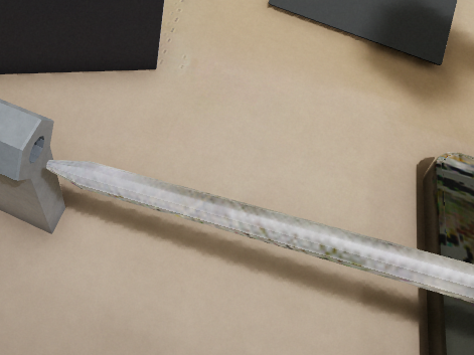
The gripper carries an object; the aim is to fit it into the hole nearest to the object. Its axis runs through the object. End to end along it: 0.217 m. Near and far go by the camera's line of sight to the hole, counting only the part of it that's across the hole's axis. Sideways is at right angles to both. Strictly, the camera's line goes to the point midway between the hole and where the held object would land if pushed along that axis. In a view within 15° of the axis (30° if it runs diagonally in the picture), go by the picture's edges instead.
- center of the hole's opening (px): [36, 149]
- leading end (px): [48, 164]
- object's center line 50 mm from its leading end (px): [294, 232]
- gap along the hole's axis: 4.4 mm
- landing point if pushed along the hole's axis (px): [30, 156]
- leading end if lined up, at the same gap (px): [54, 157]
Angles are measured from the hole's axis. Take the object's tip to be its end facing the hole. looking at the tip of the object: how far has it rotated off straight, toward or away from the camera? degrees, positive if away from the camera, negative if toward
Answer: +7°
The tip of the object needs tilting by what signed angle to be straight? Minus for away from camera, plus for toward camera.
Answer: +7°
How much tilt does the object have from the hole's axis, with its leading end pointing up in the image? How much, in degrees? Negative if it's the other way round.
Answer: -7
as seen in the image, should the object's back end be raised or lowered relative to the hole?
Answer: it should be lowered.
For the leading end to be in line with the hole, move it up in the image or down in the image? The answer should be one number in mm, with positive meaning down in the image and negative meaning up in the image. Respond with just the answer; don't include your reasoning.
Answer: -1.8
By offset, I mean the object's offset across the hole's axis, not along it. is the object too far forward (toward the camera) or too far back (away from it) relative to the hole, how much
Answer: too far forward, 1.7 mm
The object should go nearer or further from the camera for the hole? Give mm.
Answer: Further, 1.7 mm.
